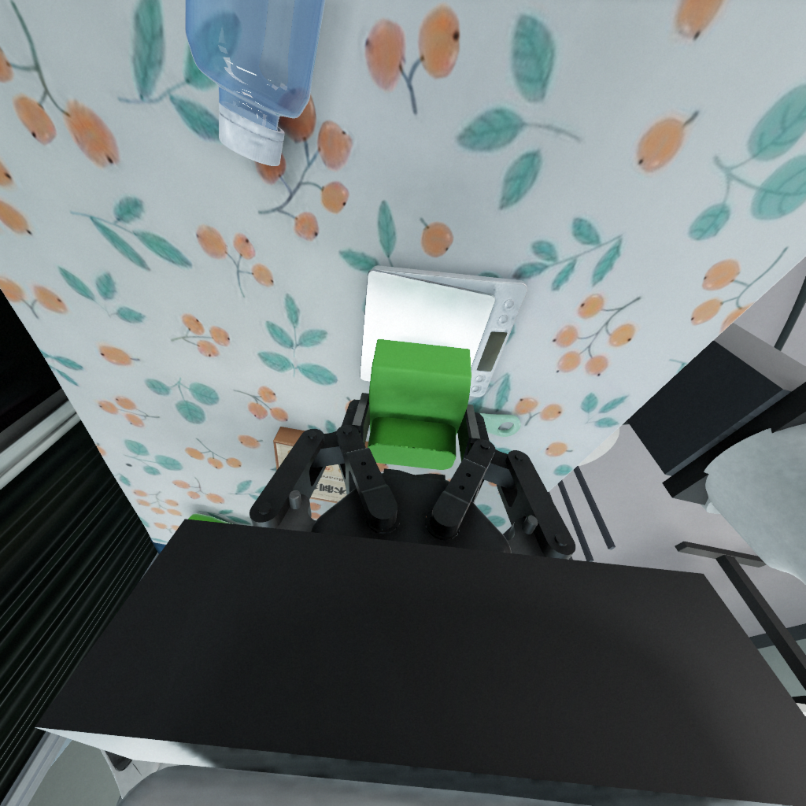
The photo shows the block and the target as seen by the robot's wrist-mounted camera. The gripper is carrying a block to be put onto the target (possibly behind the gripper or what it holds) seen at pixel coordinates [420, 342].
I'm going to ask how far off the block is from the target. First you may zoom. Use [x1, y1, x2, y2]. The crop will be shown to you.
[290, 210, 620, 540]
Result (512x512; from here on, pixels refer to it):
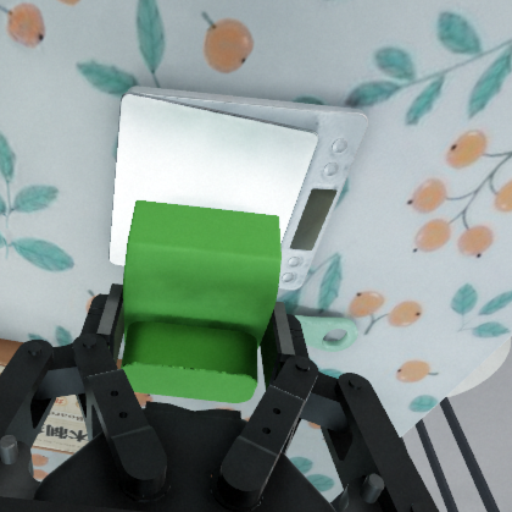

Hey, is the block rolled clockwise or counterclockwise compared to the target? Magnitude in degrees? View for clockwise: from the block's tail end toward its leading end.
4 degrees counterclockwise

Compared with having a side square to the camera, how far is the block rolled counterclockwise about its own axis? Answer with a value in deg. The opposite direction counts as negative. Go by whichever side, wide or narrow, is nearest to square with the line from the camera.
-3

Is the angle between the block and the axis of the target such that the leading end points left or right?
right

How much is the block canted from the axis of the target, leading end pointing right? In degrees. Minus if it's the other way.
+2

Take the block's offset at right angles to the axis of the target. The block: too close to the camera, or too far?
Too far

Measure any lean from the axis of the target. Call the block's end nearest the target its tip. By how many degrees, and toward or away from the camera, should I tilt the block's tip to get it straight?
12 degrees, away from the camera.

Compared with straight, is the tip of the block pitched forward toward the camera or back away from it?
The tip is pitched forward toward the camera.

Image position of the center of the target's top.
[202, 204]

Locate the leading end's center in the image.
[199, 256]

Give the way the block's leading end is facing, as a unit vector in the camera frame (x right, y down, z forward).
[0.09, -0.79, 0.60]

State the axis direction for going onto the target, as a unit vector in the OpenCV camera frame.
[0.06, -0.65, 0.76]

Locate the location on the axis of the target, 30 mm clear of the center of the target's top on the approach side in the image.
[201, 235]

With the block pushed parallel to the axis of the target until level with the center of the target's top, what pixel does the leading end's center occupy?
[201, 212]
